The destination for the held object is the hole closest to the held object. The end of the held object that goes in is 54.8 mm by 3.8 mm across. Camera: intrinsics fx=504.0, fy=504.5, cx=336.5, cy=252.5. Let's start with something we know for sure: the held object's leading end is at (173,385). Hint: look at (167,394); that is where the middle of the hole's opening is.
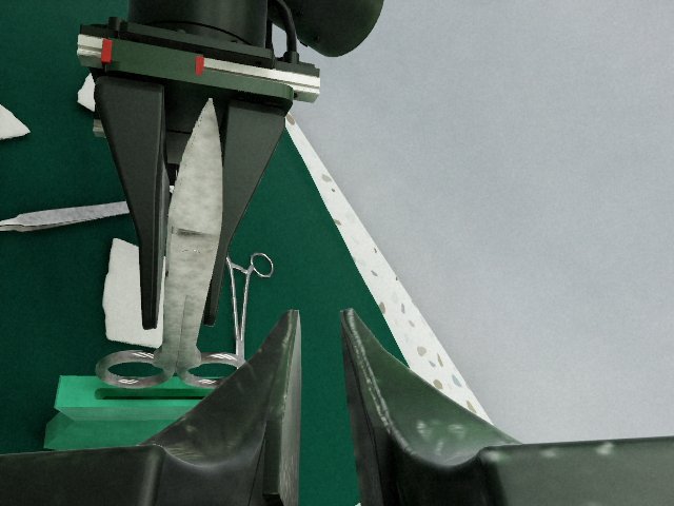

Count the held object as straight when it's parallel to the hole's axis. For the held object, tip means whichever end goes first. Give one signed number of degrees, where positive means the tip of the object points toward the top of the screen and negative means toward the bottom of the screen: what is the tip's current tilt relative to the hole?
-11

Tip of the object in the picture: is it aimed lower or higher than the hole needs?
lower

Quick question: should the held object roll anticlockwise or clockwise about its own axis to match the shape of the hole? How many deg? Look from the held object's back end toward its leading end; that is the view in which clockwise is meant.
Clockwise, 1°

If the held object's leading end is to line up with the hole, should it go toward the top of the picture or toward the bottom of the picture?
Down

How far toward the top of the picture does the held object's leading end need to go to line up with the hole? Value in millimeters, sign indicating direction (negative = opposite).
-2

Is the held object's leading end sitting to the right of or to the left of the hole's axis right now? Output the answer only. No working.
Right

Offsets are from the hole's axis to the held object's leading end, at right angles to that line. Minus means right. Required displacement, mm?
2 mm

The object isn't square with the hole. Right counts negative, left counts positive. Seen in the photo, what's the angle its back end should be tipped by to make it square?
3°

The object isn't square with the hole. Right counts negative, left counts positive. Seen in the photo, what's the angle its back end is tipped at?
-3°

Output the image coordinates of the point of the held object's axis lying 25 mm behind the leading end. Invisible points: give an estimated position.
(177,358)

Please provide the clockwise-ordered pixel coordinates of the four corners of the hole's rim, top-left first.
(95,388), (236,388), (235,399), (93,399)

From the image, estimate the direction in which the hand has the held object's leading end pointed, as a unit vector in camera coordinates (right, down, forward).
[-0.30, 0.58, 0.76]

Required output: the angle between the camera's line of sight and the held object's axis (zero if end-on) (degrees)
21°

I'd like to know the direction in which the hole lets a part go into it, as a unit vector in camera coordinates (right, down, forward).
[-0.26, 0.42, 0.87]

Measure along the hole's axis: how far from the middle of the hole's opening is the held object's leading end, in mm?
Unclear when looking along the axis: probably 0 to 18 mm. A side view would help.

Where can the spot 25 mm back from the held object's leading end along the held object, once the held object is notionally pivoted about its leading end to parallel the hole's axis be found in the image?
(171,371)

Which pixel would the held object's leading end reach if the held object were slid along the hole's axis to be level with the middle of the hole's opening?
(174,390)

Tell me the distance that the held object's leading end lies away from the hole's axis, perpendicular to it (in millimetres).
3 mm

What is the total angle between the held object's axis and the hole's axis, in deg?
11°
